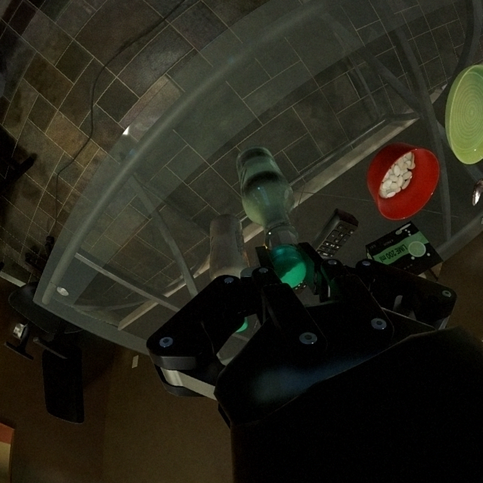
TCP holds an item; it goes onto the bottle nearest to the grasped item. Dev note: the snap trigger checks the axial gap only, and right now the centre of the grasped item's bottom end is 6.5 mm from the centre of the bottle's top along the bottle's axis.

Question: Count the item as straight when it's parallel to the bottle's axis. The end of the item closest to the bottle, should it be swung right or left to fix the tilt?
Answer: It should be swung right.
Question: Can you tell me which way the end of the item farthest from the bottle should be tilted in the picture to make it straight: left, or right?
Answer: Left
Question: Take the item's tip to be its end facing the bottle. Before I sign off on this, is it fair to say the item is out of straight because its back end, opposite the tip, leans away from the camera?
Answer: No
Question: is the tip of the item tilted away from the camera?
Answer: yes
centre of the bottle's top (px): [286, 252]
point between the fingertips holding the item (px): [281, 256]
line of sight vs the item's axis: 31.0 degrees
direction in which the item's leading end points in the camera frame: [-0.05, -0.40, 0.92]
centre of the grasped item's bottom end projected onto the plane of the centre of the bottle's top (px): [281, 254]
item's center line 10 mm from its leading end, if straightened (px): [286, 272]
